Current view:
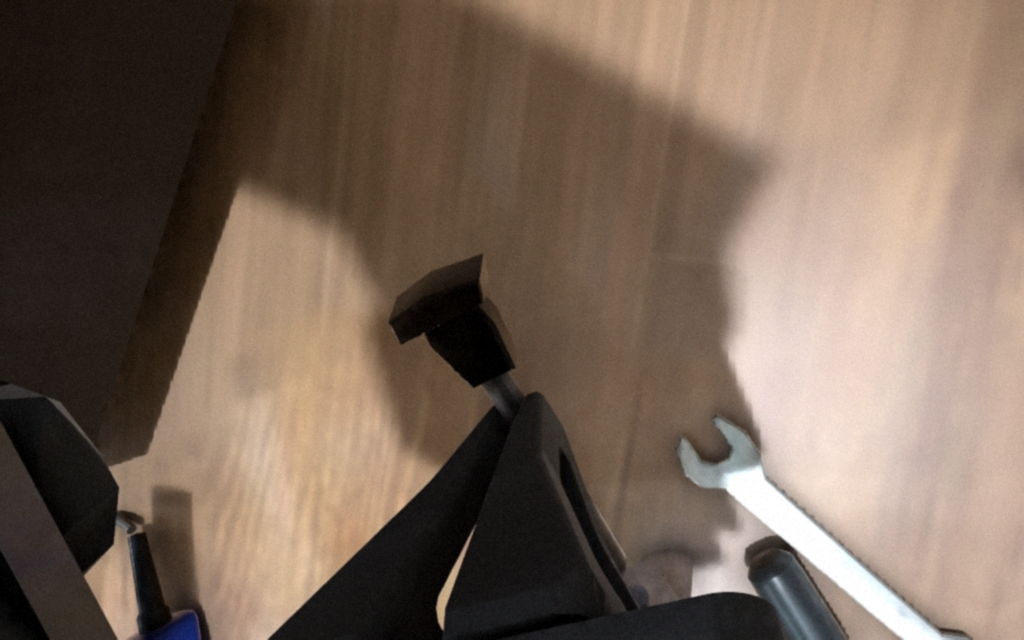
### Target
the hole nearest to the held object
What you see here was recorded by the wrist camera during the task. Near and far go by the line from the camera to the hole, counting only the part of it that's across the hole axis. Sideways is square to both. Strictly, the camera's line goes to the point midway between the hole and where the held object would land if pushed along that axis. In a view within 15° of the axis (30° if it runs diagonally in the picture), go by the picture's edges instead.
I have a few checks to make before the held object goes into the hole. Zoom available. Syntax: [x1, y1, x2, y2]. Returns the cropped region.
[600, 540, 700, 640]
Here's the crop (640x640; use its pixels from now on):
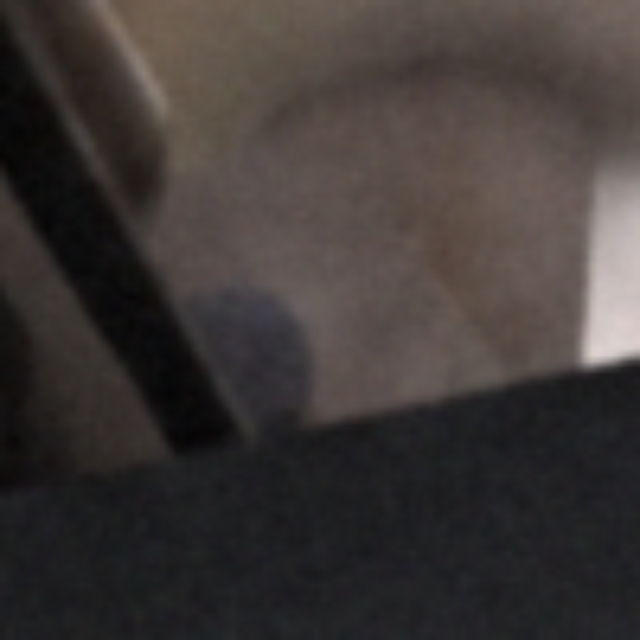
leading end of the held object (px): (140, 207)
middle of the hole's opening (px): (221, 377)
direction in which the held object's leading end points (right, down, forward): [0.45, 0.74, 0.50]
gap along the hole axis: 17 mm
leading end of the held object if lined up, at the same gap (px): (85, 193)
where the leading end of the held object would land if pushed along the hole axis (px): (275, 392)
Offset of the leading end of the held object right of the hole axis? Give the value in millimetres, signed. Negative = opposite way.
2
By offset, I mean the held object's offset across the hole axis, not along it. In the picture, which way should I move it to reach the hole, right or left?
left
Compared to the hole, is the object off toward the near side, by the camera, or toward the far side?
Toward the near side, 2 mm.
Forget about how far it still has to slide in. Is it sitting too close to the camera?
Yes
